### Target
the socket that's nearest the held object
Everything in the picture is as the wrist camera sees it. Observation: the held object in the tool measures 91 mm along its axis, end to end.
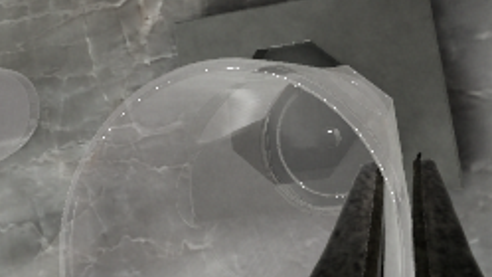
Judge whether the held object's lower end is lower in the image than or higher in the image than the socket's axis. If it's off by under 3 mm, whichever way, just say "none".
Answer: lower
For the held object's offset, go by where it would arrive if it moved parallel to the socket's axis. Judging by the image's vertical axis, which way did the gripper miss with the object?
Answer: Down
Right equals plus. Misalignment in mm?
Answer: 19.6 mm
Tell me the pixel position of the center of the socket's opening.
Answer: (292, 111)
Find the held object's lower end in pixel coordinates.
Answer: (331, 136)
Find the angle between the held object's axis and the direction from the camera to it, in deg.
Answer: 20.7
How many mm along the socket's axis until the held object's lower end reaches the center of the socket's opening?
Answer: 1.4 mm
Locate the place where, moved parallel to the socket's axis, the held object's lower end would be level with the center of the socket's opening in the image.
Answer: (332, 135)
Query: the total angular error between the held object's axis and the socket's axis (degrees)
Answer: 0.4
